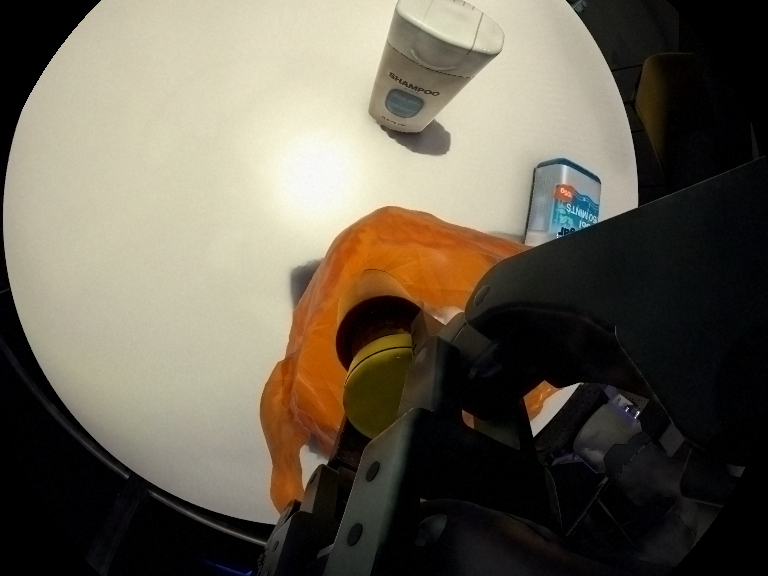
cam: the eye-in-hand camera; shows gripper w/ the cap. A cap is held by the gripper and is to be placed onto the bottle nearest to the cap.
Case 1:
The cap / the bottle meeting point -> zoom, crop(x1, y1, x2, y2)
crop(310, 270, 500, 460)
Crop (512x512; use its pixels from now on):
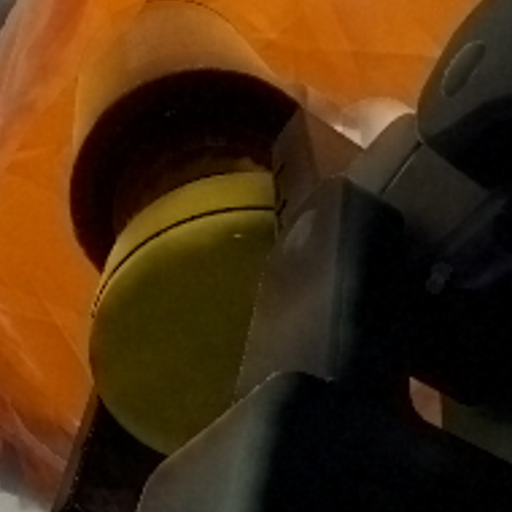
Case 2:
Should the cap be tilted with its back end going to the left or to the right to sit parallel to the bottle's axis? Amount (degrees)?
Right, 8°
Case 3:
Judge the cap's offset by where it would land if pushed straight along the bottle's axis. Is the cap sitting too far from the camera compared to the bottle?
No
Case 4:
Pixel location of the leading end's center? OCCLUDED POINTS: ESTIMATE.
[244, 302]
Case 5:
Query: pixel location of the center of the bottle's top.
[228, 266]
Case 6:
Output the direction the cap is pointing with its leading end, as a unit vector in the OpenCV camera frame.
[0.00, -0.25, 0.97]
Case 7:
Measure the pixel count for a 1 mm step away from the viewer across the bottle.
5.4
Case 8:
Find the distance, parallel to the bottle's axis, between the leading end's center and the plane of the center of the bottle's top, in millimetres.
13.6 mm
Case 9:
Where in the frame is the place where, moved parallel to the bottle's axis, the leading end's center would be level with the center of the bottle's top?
[227, 255]
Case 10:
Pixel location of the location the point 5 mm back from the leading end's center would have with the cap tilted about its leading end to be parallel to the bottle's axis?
[252, 321]
